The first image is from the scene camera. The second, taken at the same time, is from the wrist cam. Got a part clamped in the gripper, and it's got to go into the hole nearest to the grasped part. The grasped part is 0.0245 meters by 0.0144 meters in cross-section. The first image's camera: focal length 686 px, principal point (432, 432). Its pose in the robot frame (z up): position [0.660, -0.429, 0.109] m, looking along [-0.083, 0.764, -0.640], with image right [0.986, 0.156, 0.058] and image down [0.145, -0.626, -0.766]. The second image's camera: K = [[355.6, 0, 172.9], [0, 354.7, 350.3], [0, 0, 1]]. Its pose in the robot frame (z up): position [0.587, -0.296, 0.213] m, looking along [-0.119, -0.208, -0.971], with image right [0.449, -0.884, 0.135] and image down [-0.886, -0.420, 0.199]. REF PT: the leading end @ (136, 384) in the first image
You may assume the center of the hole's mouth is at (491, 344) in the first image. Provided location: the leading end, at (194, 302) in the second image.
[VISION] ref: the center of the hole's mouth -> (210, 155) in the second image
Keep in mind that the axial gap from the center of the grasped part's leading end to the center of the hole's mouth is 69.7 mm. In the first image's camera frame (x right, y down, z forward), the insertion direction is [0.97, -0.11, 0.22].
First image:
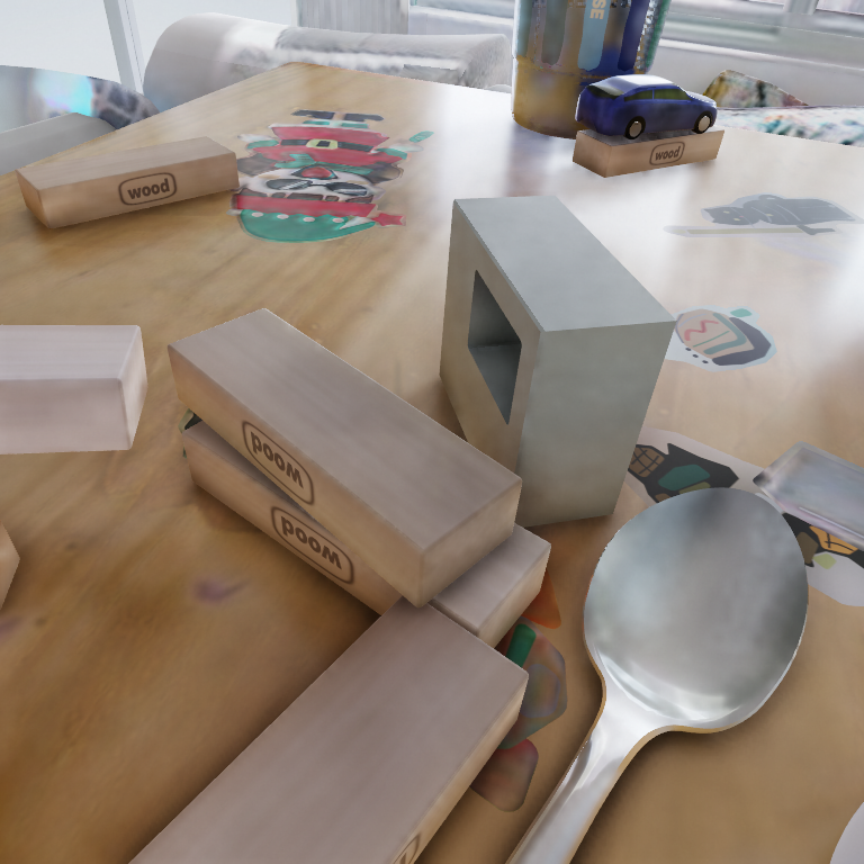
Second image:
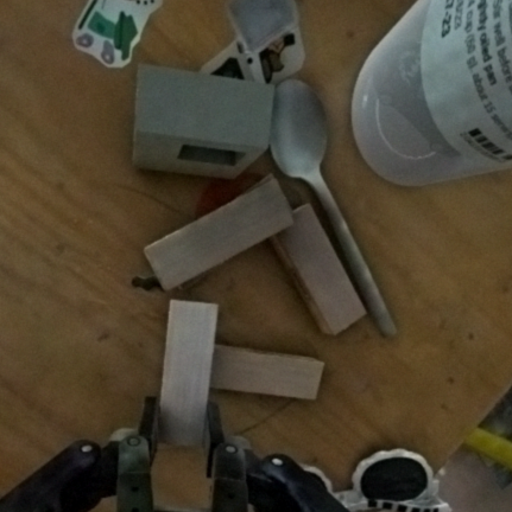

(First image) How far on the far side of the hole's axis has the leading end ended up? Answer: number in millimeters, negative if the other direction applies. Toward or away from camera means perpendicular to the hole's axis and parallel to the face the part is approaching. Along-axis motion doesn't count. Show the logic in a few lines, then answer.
The first image: leading end at (136, 384), hole at (491, 344)
The second image: leading end at (194, 302), hole at (210, 155)
Let g be the gap along the axis, d the offset away from the first image's camera, and s the offset downward in the first image
s ≈ 1.8 mm
In the first image it looks 67.1 mm out along the axis: 0.95 g + 0.31 d = 67.1
In the second image it looks -2.0 mm across the axis (right is positive): -0.92 d + 0.38 s = -2.0
Solving: g = 69.7 mm, d = 2.9 mm
Answer: +2.9
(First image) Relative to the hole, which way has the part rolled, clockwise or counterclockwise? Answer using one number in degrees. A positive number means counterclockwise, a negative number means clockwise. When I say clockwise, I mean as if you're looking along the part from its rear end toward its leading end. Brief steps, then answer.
Across its leading end, its midline runs from (131, 349) to (141, 417)
Matched to the hole, that would run from (130, 352) to (141, 414)
So it's rolled about 9° counterclockwise
Answer: +9
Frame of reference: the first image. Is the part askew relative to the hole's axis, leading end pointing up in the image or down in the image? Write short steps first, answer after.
Leading end at (136, 384)
20 mm back along its center line: (18, 386)
If it were straight, that would be at (19, 394)
The difference has a component of 8.6 px up in the image
At about 5.53 px/mm, that's 8.6 / 5.53 = 1.6 mm
Its rear end leans asin(1.6 / 20) = 5° that way, so its leading end points down in the image
Answer: down
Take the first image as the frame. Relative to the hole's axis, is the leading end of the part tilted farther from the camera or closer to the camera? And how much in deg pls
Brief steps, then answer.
If it were straight, the part would be seen about 100° from end-on
It's seen about 100° from end-on
Its rear end leans 100 - 100 = 0°
Answer: 0°
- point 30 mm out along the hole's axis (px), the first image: (346, 357)
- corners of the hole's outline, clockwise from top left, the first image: (475, 267), (522, 343), (508, 427), (467, 346)
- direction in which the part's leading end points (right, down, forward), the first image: [0.97, -0.03, 0.23]
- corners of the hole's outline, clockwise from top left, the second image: (182, 144), (247, 152), (234, 166), (176, 158)
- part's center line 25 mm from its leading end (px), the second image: (188, 349)
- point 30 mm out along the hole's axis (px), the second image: (204, 221)
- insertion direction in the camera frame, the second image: [0.07, -0.98, -0.19]
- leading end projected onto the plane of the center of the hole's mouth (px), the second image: (206, 157)
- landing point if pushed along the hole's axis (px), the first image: (487, 353)
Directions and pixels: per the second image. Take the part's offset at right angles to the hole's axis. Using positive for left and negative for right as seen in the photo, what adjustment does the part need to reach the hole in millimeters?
-2.0 mm
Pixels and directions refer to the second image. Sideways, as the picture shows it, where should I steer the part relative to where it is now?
Further right
